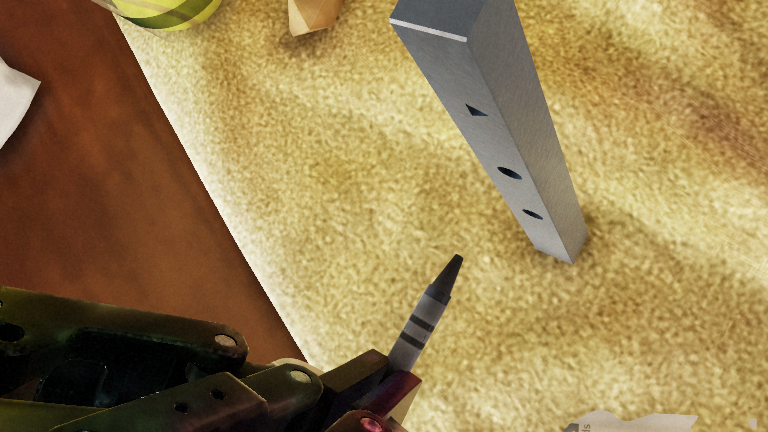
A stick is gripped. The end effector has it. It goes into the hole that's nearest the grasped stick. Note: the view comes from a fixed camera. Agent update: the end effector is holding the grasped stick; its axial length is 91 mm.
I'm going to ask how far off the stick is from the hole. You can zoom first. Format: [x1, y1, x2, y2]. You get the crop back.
[380, 140, 600, 360]
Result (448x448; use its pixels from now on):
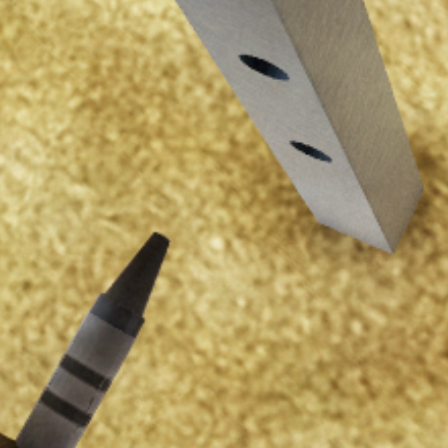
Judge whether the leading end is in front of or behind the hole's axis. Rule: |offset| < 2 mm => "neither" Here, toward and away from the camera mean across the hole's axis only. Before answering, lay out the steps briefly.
Leading end at x=164, y=233, hole at x=264, y=67
Gap along the axis ≈ 27.8 mm
Pushed straight in, it lands at x=249, y=62
Its miss has a component of 1.9 px away from the viewer
Scale that way ≈ 1.78 px/mm
Offset = 1.9 / 1.78 = 1.1 mm
Final answer: neither
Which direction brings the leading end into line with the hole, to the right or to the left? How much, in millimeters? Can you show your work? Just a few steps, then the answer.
Leading end at x=164, y=233, hole at x=264, y=67
Gap along the axis ≈ 27.8 mm
Pushed straight in, it lands at x=249, y=62
Its miss has a component of 15.3 px to the left
Scale that way ≈ 7.0 px/mm
Offset = 15.3 / 7.0 = 2.2 mm
Final answer: 2.2 mm right
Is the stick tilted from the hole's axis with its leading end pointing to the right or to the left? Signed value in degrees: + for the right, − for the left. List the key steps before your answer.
Leading end at x=164, y=233
30 mm back along its center line: x=59, y=417
If it were straight, that would be at x=68, y=423
The difference has a component of 10.8 px to the left
At about 7.17 px/mm, that's 10.8 / 7.17 = 1.5 mm
Its rear end leans asin(1.5 / 30) = 3° that way, so its leading end points to the right
Final answer: 3
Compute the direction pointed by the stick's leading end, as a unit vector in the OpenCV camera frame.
[0.50, -0.87, 0.05]
